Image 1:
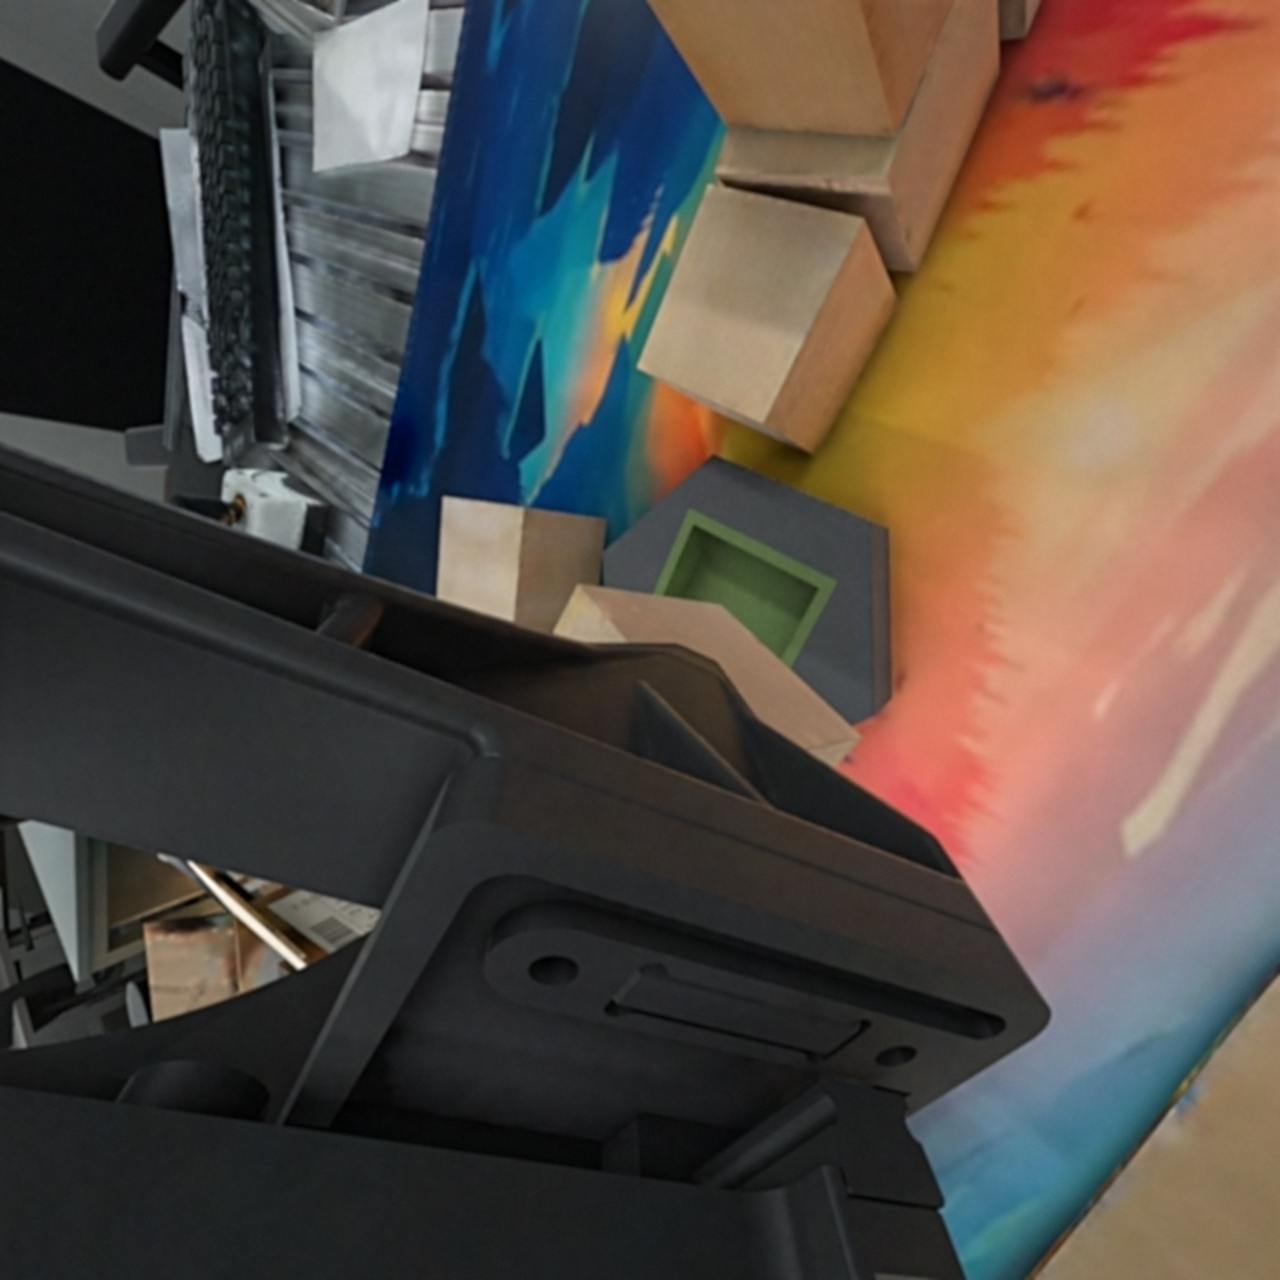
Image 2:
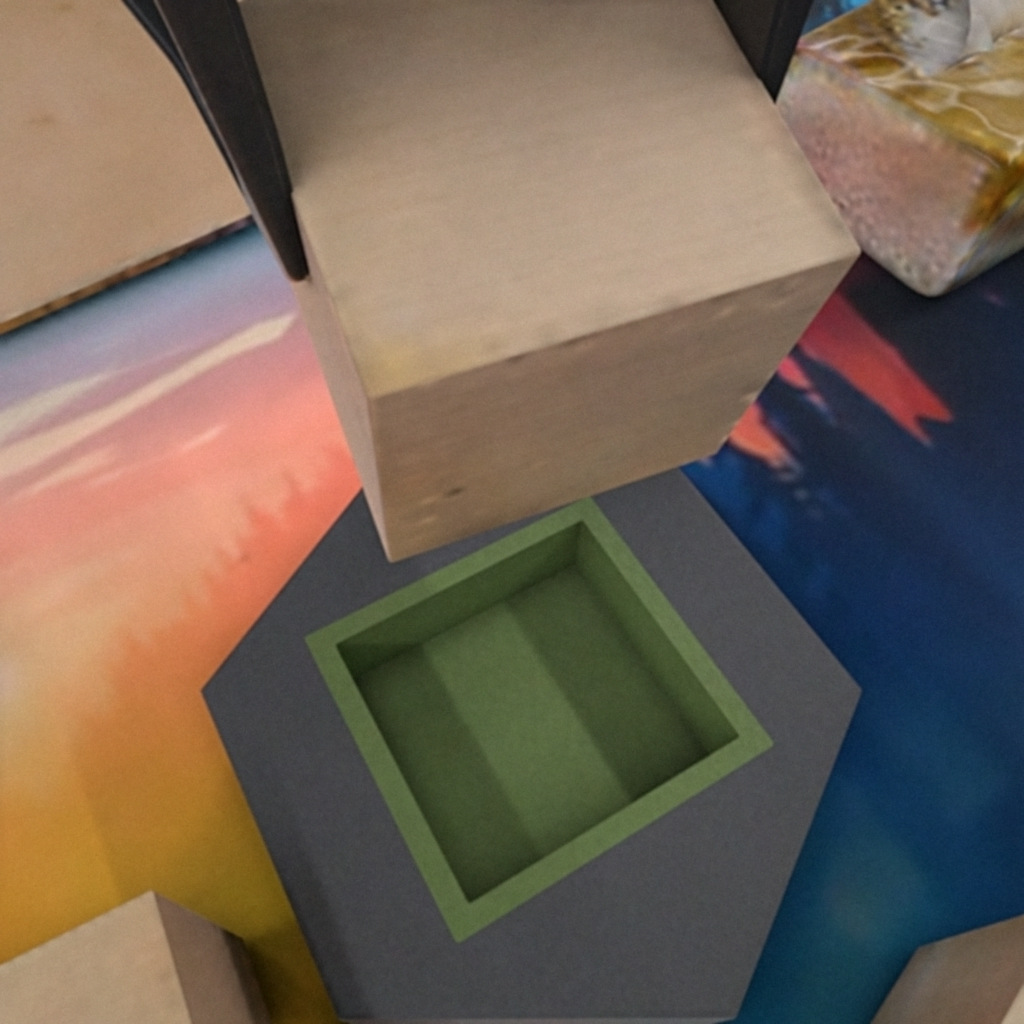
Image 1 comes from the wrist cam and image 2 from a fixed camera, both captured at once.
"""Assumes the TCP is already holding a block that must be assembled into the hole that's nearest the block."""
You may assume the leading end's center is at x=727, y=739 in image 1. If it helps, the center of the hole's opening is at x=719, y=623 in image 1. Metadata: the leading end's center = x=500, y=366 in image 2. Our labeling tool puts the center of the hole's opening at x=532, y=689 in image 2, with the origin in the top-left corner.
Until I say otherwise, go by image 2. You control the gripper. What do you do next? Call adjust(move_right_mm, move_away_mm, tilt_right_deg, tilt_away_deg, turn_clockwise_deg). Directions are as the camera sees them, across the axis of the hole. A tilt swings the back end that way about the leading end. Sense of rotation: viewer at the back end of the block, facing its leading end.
adjust(7.7, -41.0, -5, 11, -9)
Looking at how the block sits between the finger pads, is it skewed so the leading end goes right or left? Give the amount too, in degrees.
1° left
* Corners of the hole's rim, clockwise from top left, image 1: x=693, y=523, x=819, y=587, x=745, y=724, x=638, y=651
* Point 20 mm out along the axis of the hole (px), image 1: x=695, y=626
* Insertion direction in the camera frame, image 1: [0.56, -0.09, 0.82]
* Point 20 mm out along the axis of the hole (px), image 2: x=535, y=650
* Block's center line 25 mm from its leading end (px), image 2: x=511, y=284
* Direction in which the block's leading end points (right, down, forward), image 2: [-0.09, 0.35, 0.93]
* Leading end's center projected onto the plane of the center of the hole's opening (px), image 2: x=500, y=516
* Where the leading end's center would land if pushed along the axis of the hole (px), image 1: x=785, y=706
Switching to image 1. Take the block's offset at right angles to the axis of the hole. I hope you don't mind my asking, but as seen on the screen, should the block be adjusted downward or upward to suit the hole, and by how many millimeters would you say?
Upward, 39 mm
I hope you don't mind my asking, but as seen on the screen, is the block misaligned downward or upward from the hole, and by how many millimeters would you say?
Downward, 39 mm
